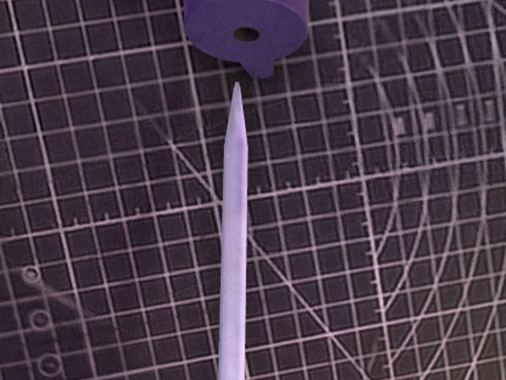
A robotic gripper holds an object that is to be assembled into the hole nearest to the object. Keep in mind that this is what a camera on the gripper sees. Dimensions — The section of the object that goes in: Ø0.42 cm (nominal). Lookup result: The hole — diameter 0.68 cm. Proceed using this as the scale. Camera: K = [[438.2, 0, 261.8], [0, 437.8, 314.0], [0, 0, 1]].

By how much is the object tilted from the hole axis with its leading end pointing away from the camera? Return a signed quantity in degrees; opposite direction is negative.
14

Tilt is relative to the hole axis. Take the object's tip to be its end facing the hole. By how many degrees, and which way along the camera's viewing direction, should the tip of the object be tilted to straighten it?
14° toward the camera

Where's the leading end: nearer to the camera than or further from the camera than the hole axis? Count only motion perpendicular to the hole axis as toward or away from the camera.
further

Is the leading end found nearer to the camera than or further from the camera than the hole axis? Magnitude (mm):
4.1 mm further

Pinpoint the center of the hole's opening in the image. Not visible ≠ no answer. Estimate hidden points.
x=246, y=34

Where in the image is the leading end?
x=237, y=82

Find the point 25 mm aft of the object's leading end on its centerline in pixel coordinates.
x=235, y=169

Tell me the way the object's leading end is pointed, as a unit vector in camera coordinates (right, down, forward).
[0.01, -0.99, 0.15]

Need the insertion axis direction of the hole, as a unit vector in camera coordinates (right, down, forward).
[0.01, -0.99, -0.10]

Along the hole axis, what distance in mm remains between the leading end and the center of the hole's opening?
10.4 mm

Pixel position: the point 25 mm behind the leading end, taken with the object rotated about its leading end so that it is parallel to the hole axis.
x=236, y=177

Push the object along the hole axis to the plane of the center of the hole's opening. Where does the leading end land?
x=237, y=42
